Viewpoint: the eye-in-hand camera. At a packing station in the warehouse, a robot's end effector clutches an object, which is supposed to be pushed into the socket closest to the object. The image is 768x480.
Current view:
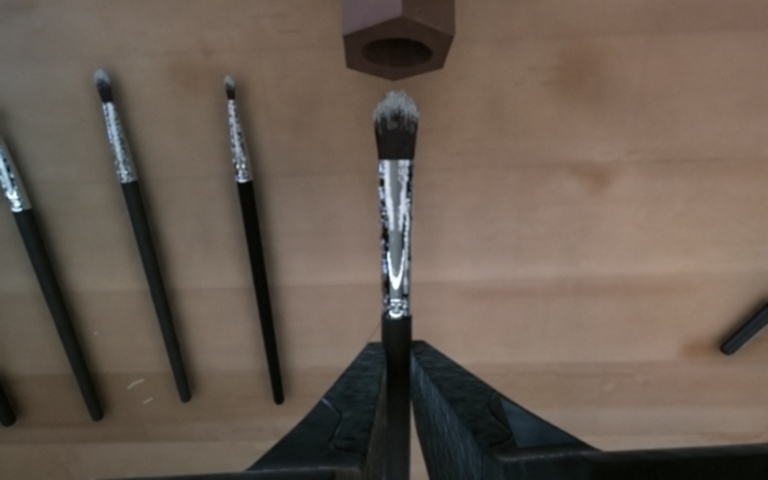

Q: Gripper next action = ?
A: Swing the object's rear end 17 degrees to the near side, pivoting on its leading end. Then push it straight in.

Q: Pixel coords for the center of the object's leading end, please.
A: [395, 89]

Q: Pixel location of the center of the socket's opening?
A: [396, 53]

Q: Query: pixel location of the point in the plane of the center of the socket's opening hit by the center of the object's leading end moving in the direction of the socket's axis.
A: [394, 53]

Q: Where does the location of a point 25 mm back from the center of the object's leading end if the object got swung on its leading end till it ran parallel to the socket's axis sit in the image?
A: [397, 201]

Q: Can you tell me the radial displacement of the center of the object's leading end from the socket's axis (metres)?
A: 0.000
